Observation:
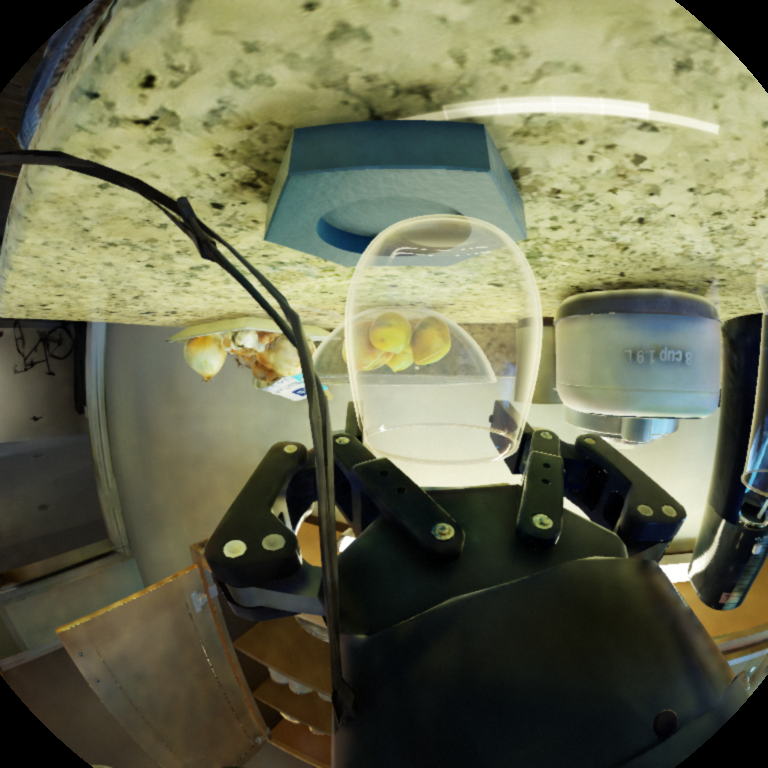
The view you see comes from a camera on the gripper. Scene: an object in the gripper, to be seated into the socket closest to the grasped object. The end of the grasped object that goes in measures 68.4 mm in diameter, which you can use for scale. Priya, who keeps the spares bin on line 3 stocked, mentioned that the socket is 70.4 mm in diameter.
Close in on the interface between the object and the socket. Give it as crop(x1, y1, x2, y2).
crop(220, 140, 670, 590)
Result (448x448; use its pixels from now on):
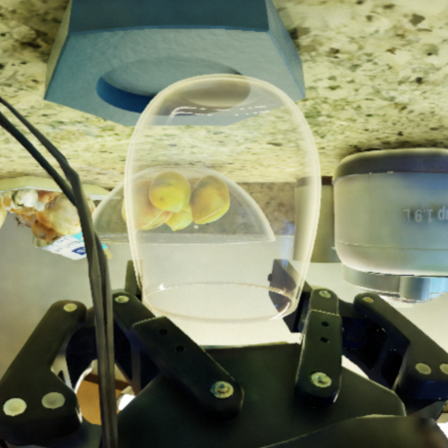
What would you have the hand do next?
Shift the object 21.9 mm to the left and 4.7 mm away from the viewer. Then push it straight in.
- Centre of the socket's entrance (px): (173, 92)
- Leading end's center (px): (222, 93)
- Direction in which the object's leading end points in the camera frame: [0.01, -1.00, -0.09]
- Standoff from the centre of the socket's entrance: 2.8 mm
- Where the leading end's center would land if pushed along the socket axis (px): (221, 88)
